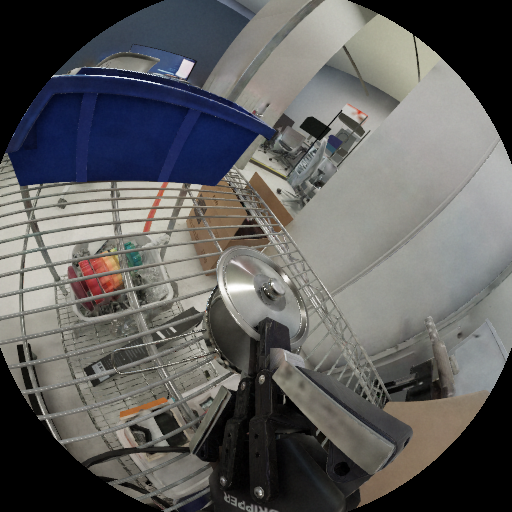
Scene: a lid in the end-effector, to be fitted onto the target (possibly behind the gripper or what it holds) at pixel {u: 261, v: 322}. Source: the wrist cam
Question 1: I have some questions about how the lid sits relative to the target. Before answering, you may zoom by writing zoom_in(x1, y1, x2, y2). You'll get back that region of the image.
zoom_in(140, 190, 360, 410)
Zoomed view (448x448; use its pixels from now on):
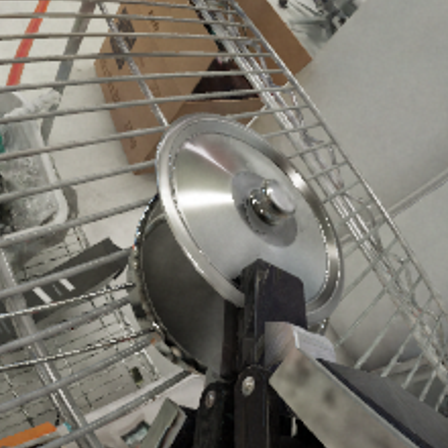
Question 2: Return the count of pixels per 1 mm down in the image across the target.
2.3
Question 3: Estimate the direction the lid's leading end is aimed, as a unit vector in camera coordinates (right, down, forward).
[-0.63, 0.62, 0.46]
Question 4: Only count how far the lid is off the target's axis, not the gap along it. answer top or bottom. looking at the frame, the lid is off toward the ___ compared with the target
top
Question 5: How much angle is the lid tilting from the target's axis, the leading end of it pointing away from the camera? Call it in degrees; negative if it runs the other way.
-11
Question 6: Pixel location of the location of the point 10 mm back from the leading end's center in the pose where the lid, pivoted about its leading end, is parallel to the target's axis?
[273, 202]
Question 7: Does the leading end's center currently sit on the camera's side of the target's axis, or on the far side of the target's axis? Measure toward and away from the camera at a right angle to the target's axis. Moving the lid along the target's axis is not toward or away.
far side
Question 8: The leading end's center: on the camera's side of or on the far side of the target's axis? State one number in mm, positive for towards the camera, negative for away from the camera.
-4
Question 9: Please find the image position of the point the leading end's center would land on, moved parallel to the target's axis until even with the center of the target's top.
[232, 233]
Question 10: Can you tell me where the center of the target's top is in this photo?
[247, 269]
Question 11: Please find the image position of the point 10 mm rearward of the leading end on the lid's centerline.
[275, 200]
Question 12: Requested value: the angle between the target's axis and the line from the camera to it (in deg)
41
